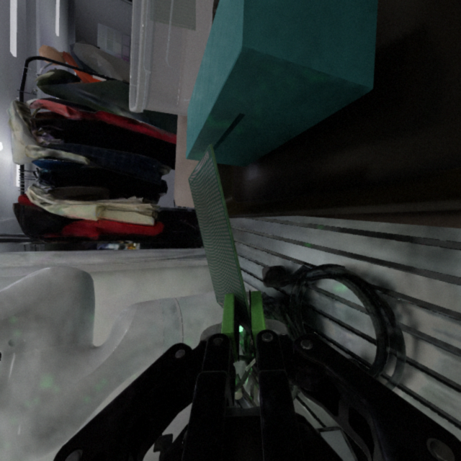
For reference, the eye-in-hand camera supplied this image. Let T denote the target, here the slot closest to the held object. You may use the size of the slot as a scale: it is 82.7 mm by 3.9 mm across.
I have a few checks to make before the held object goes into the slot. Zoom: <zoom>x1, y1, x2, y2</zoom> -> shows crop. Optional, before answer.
<zoom>110, 40, 380, 310</zoom>
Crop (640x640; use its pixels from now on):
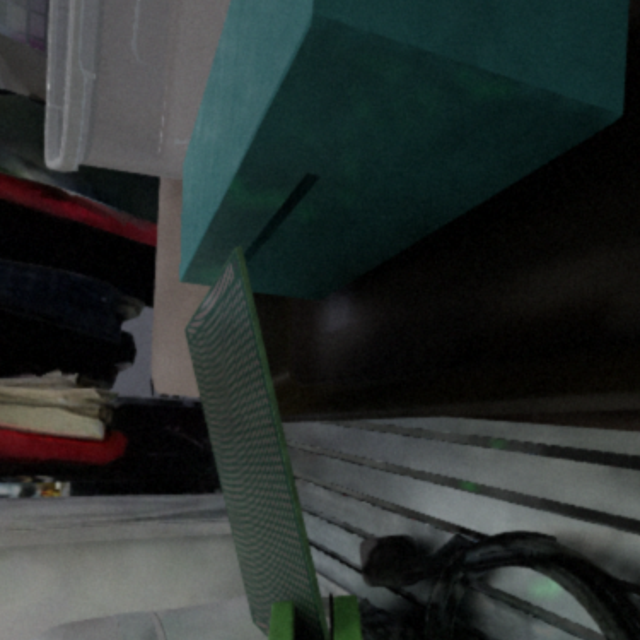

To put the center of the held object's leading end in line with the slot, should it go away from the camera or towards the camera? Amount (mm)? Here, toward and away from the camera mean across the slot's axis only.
0.3 mm away

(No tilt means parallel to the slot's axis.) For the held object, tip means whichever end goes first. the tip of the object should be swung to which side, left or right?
right

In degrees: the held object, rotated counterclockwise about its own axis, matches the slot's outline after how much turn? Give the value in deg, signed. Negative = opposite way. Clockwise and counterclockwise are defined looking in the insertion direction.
1
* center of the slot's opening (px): (265, 233)
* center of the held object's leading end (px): (206, 296)
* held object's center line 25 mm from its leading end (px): (224, 373)
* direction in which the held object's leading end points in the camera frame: [-0.22, -0.97, -0.05]
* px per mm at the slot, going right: 3.1
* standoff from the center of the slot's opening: 21.5 mm
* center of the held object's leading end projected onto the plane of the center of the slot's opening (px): (208, 229)
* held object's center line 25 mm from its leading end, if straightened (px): (203, 375)
